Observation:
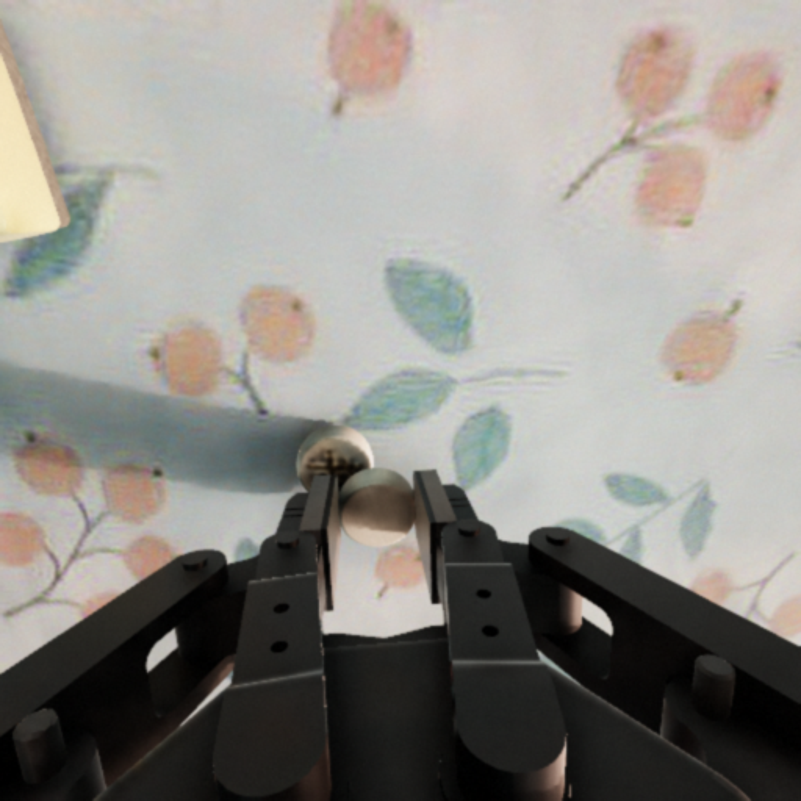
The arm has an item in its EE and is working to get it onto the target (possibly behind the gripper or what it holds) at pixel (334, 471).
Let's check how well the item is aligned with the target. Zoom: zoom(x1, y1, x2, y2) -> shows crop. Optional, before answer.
zoom(230, 320, 490, 580)
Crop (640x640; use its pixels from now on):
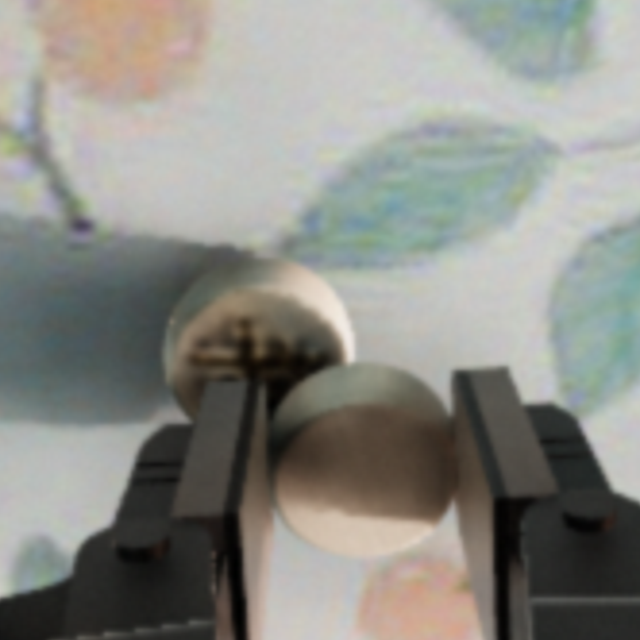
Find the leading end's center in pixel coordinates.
[361, 436]
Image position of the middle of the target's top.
[257, 370]
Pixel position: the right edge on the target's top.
[350, 372]
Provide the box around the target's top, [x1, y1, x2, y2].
[165, 286, 350, 450]
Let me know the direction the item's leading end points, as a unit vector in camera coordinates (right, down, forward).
[-0.07, -0.41, 0.91]
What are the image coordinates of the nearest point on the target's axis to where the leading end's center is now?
[256, 378]
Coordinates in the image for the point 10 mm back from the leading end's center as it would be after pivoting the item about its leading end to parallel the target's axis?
[363, 479]
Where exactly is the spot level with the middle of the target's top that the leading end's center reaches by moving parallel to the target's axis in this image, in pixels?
[360, 428]
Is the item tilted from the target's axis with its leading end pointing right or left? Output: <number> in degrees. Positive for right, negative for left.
0
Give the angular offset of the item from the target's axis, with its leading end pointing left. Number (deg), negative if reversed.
0
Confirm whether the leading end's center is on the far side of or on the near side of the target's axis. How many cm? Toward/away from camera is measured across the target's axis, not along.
far side, 0.83 cm
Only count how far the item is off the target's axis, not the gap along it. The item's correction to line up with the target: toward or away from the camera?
Toward
